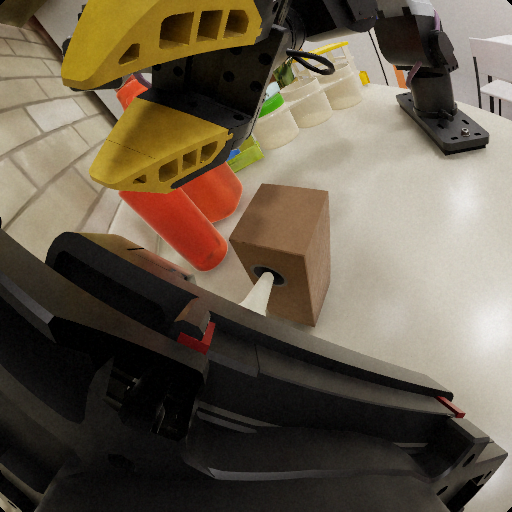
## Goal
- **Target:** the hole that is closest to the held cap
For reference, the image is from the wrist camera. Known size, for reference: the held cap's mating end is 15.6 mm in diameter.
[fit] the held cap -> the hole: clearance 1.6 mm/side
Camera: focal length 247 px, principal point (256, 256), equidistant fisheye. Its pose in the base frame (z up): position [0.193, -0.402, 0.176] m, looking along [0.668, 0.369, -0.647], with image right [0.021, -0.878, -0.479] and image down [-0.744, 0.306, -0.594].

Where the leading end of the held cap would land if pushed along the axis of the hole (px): (270, 272)
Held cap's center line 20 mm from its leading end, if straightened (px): (254, 306)
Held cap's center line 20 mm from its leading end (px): (255, 303)
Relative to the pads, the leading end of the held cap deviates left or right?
Right
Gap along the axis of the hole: 0.7 mm
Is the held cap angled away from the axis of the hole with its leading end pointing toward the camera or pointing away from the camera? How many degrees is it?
Away, 11°
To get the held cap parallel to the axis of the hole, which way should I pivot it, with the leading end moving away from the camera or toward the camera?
Toward
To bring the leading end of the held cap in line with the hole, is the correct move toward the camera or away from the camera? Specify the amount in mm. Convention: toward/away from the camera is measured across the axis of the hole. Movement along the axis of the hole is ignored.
Away, 4.9 mm
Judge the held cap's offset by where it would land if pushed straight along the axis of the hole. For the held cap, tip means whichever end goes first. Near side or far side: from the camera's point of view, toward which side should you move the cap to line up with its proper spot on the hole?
Far side
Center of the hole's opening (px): (268, 276)
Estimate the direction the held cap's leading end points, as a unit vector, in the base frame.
[0.93, -0.32, -0.15]
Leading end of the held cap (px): (269, 273)
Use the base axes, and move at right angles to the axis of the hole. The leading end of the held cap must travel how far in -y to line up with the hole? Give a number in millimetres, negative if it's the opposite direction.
-2.7
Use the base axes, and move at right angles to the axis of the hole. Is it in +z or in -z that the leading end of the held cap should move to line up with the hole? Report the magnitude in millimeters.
-z, 3.9 mm
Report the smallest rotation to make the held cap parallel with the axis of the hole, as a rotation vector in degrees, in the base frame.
[-4, -8, -7]
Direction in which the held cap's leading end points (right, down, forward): [0.38, -0.70, 0.60]
